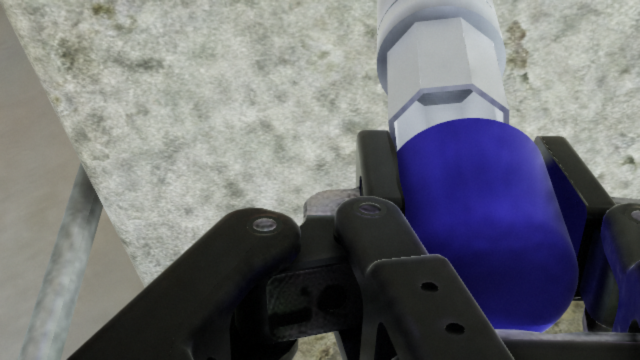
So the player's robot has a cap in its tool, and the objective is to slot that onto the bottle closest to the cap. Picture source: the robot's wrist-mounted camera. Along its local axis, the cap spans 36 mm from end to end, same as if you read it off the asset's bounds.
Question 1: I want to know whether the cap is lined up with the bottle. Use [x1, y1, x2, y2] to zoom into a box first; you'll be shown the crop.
[270, 0, 630, 360]
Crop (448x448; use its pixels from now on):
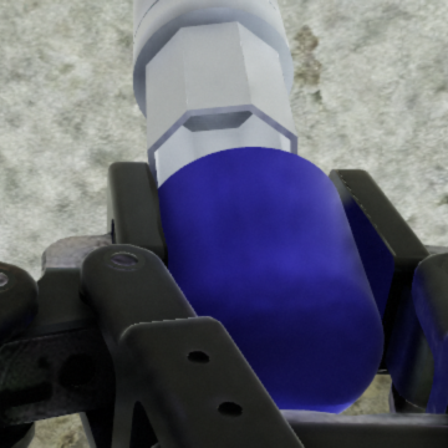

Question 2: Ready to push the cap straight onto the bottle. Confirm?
No. Swing the cap's rear end 2 degrees left, pivoting on its leading end. Shift the cap 1.9 mm left and 2.5 mm to the near side. Then slide it straight on.
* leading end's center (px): [241, 228]
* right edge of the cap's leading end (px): [342, 212]
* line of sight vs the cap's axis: 41 degrees
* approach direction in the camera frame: [0.06, -0.64, 0.77]
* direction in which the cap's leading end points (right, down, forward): [0.02, -0.64, 0.77]
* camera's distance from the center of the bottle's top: 17.6 cm
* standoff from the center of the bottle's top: 15.4 mm
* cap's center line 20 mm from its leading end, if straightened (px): [252, 306]
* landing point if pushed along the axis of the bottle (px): [233, 177]
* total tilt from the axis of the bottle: 2 degrees
